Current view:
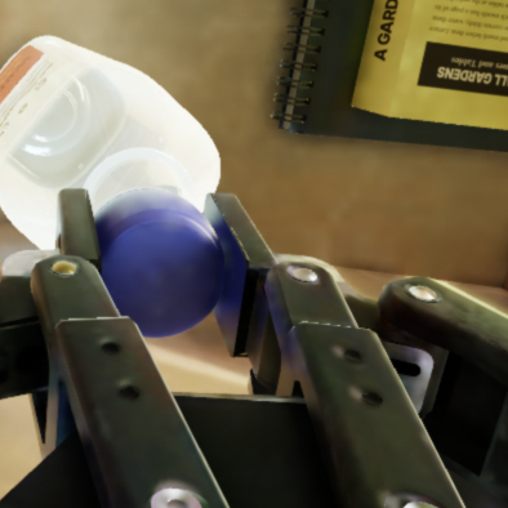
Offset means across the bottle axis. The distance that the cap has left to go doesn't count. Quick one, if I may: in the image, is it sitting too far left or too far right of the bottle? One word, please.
left
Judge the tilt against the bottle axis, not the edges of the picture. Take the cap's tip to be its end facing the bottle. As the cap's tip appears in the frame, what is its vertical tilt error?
Tip tilted down
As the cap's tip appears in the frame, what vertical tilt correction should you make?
Tip tilted up
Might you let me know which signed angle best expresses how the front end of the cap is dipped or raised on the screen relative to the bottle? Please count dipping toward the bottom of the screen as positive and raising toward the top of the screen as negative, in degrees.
+3°
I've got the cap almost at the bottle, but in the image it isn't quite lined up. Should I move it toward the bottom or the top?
top
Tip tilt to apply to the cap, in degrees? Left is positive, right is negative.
+9°
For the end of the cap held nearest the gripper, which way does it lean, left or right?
left
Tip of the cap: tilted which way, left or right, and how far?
9° to the right
